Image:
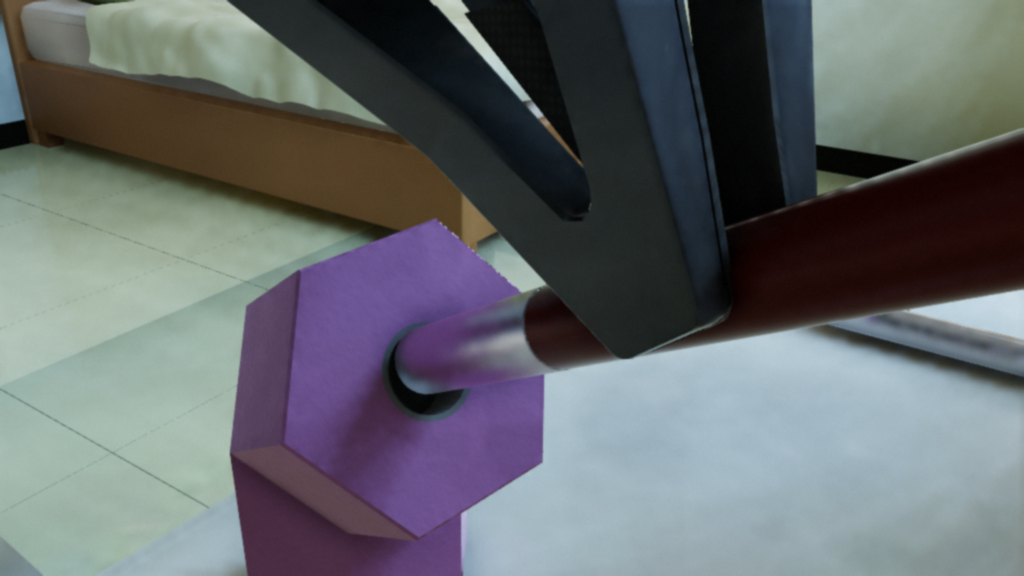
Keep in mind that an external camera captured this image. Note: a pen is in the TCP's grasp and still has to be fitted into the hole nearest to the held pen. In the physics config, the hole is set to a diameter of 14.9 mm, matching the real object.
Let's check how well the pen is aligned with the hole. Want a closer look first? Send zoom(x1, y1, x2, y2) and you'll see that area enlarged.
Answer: zoom(350, 240, 620, 510)
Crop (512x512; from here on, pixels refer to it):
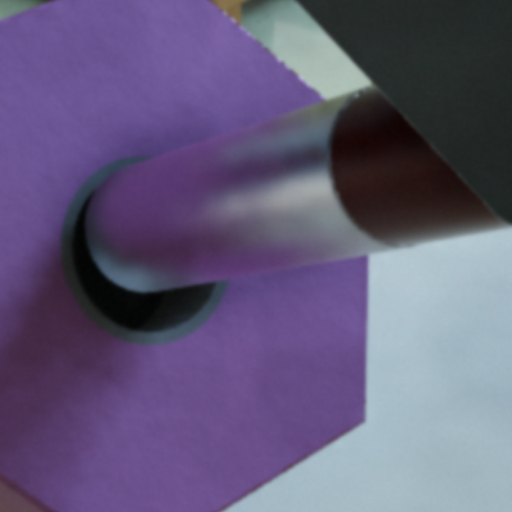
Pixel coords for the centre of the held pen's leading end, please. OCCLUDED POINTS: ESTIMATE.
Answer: (141, 229)
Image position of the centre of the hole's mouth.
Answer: (148, 249)
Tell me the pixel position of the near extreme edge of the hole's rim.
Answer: (75, 270)
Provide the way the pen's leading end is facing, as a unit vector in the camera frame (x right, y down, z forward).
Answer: [-0.52, 0.18, 0.84]
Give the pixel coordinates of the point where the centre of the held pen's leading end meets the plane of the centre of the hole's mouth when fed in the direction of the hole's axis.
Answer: (139, 229)
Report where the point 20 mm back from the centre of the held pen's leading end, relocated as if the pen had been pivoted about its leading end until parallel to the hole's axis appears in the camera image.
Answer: (249, 197)
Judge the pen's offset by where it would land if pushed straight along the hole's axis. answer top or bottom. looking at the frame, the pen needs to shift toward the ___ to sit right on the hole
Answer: bottom
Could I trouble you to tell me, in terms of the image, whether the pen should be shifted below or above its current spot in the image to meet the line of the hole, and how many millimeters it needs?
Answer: Below, 2.0 mm
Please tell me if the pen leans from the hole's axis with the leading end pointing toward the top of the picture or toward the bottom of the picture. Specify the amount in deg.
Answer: 1° up
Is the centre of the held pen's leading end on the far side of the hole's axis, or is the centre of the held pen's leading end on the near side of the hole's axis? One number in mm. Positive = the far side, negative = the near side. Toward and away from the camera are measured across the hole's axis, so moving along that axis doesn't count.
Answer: -0.3
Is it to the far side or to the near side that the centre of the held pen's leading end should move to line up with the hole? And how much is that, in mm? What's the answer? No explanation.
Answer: 0.3 mm to the far side
